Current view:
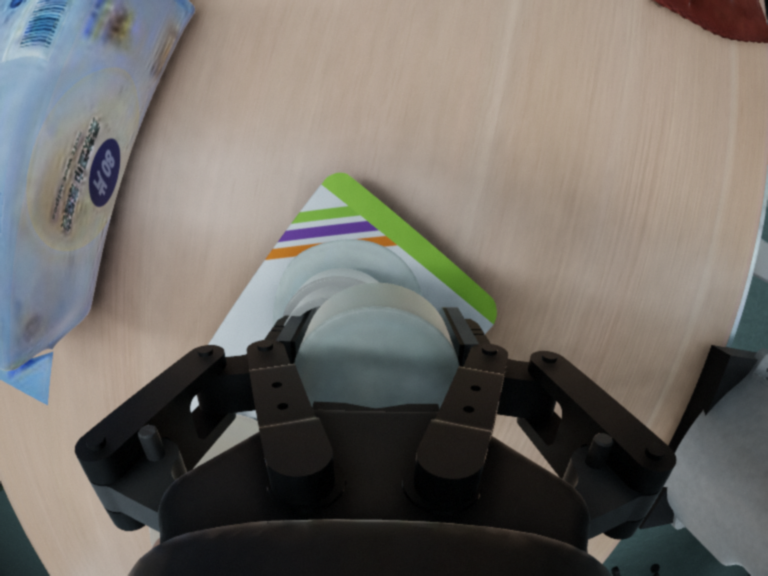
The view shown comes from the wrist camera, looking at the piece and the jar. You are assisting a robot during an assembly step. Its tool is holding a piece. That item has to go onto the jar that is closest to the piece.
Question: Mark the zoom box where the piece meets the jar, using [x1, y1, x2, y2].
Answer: [200, 170, 520, 490]
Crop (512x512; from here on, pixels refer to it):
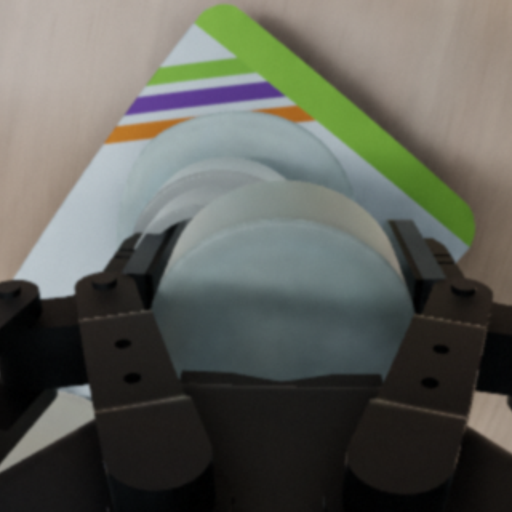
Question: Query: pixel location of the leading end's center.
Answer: (283, 291)
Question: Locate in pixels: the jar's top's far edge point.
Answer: (204, 370)
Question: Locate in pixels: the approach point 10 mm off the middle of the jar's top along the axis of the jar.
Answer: (209, 309)
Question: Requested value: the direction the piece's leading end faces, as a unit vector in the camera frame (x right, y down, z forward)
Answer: [-0.01, -0.32, 0.95]
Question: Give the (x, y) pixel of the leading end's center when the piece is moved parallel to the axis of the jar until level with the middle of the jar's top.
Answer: (283, 282)
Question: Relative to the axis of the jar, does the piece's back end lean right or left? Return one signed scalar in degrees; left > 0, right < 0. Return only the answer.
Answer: -1
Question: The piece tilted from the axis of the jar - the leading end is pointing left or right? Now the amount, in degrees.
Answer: left, 1 degree
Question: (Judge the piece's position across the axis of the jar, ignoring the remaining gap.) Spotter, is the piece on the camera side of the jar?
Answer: Yes
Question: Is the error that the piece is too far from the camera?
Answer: No
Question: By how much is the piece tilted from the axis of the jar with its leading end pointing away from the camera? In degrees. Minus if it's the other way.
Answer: -5
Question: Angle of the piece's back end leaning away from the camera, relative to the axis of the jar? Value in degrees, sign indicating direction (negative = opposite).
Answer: 5
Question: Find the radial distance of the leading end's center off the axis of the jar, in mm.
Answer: 17 mm
